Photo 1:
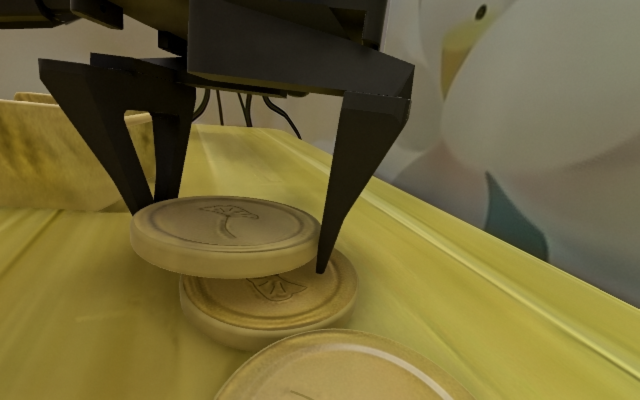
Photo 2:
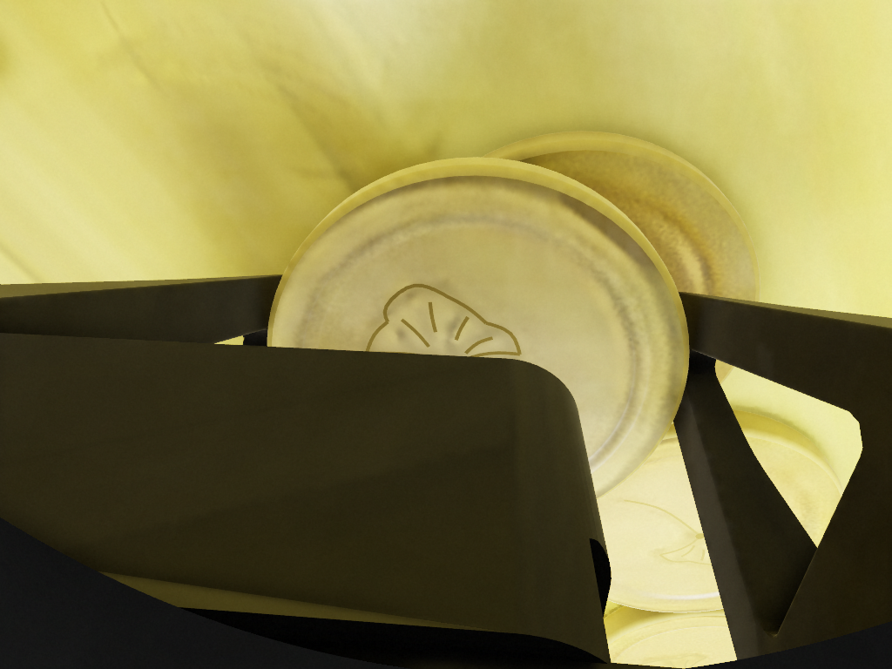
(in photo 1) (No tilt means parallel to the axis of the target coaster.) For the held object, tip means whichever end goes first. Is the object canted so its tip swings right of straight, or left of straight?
Left
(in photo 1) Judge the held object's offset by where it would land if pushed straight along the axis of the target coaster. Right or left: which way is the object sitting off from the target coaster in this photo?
left
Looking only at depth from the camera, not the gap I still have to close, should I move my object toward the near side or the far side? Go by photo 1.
Toward the near side.
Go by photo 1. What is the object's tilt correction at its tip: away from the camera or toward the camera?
The tip needs 6° away from the camera.
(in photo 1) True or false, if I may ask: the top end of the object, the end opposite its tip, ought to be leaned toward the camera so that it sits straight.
True
